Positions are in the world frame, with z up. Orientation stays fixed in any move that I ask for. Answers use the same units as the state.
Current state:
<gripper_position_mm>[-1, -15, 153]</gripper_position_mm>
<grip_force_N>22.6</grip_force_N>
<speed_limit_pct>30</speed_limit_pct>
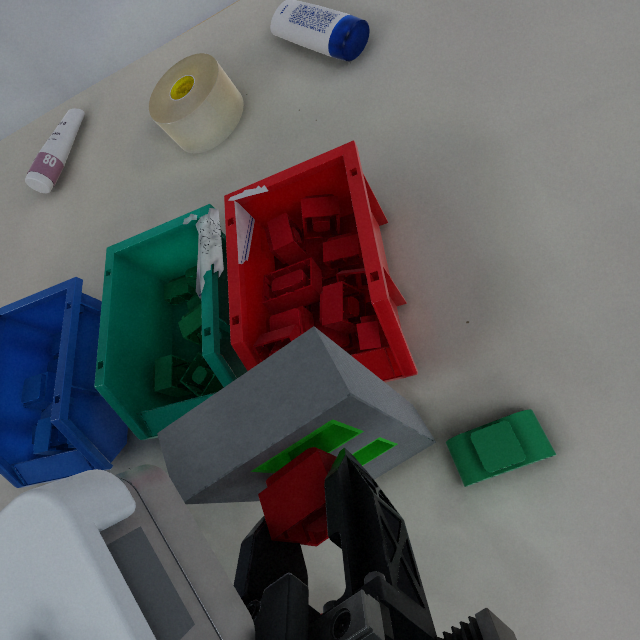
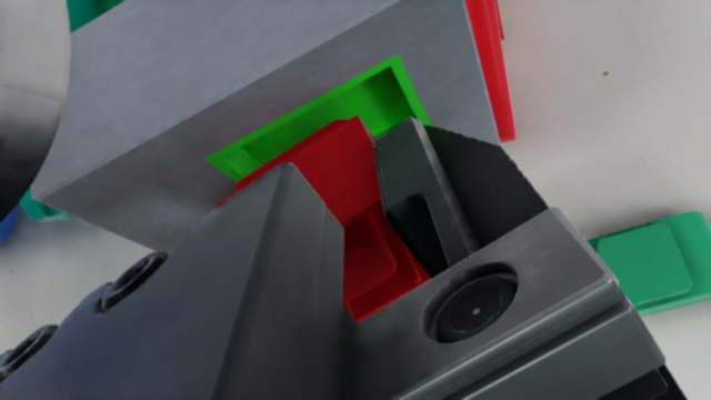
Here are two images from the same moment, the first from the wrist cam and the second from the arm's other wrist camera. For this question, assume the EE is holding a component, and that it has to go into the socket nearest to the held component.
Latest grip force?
22.6 N
